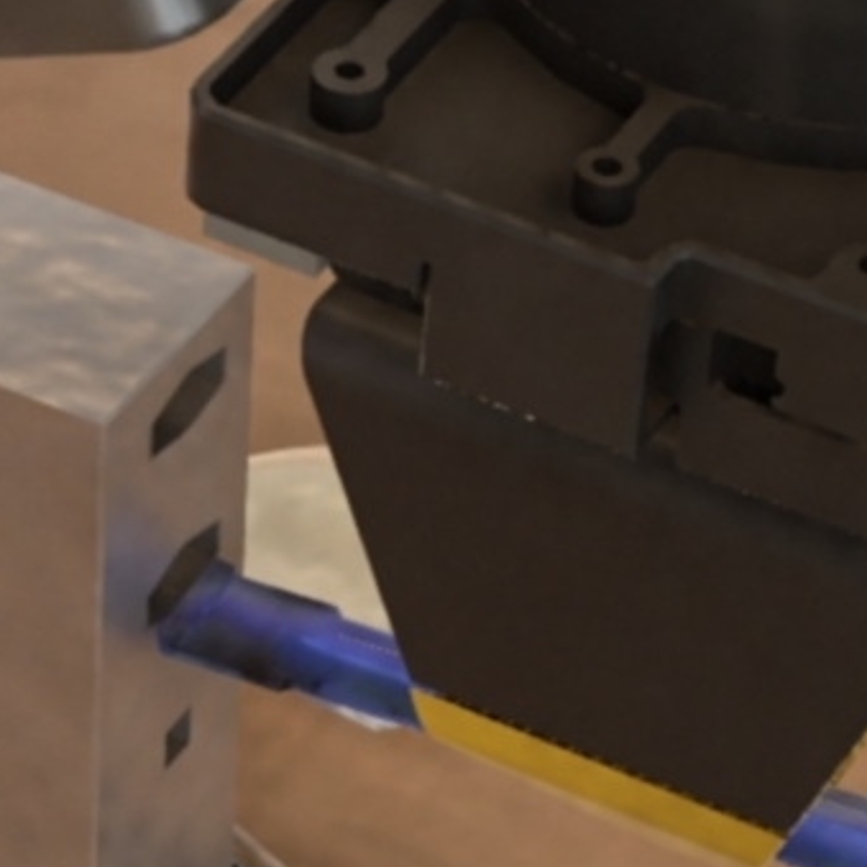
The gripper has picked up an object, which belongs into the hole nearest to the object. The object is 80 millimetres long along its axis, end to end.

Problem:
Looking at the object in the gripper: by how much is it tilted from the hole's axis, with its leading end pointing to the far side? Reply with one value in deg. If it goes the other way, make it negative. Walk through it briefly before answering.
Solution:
If it were straight, the object would be seen about 68° from end-on
It's seen about 66° from end-on
Its rear end leans 68 - 66 = 2° to the near side, so its leading end points to the far side
Answer: +2
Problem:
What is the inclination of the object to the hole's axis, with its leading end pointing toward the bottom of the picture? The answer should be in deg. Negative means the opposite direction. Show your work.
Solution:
Leading end at (185, 604)
50 mm back along its center line: (661, 768)
If it were straight, that would be at (660, 791)
The difference has a component of 22.7 px toward the top of the picture
At about 11.01 px/mm, that's 22.7 / 11.01 = 2.1 mm
Its rear end leans asin(2.1 / 50) = 2° that way, so its leading end points toward the bottom of the picture
Answer: +2
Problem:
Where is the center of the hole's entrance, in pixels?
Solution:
(182, 573)
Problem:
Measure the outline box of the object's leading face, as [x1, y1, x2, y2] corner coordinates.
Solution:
[154, 554, 216, 654]
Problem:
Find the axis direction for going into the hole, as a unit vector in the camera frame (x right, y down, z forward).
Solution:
[-0.86, -0.32, 0.39]
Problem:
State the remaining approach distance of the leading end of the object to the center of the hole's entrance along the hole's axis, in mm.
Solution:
0.8 mm
